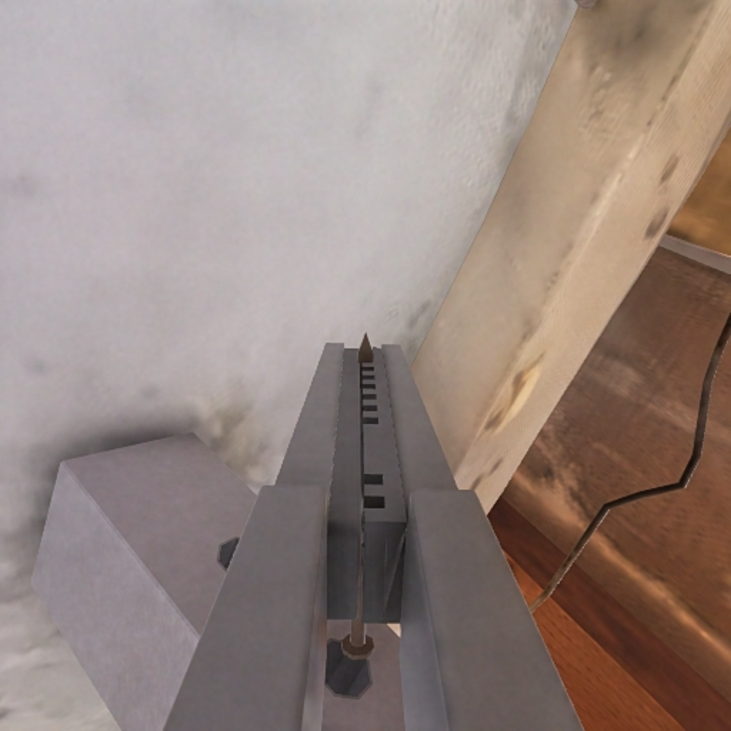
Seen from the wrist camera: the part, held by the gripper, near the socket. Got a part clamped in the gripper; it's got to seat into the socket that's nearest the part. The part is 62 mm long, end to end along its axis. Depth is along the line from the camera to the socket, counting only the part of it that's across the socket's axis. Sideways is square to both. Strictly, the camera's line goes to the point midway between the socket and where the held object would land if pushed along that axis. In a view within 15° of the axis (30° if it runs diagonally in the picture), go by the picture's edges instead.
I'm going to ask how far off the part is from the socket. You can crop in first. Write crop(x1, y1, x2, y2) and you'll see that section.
crop(260, 481, 510, 731)
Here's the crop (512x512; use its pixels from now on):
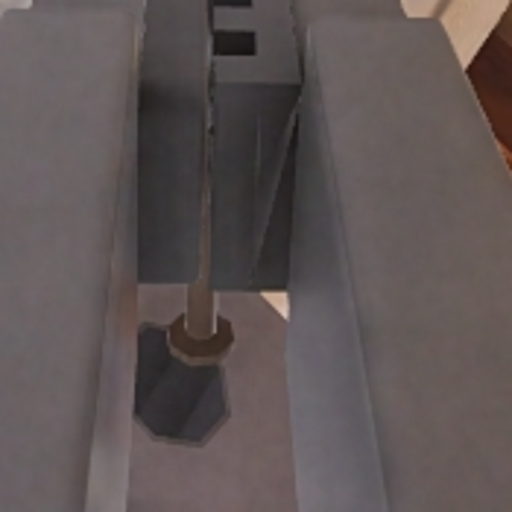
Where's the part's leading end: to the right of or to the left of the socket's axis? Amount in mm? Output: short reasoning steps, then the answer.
Leading end at (200, 341), socket at (171, 381)
Gap along the axis ≈ 6.1 mm
Pushed straight in, it lands at (175, 382)
Its miss has a component of 3.8 px to the right
Scale that way ≈ 10.76 px/mm
Offset = 3.8 / 10.76 = 0.4 mm
Final answer: Right, 0.4 mm
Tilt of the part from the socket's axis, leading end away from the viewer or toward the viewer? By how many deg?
Toward, 2 degrees
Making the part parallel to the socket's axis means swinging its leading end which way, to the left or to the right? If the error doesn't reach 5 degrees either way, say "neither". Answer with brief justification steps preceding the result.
Leading end at (200, 341)
20 mm back along its center line: (205, 147)
If it were straight, that would be at (290, 193)
The difference has a component of 96.8 px to the left
At about 11.38 px/mm, that's 96.8 / 11.38 = 8.5 mm
Its rear end leans asin(8.5 / 20) = 25° that way, so its leading end points to the right
Final answer: Left
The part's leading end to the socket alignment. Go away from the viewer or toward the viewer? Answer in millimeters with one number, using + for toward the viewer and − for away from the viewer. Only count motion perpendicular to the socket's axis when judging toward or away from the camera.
0.2
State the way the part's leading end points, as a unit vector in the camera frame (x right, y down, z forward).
[-0.03, 0.99, 0.17]
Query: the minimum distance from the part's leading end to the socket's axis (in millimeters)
0.4 mm
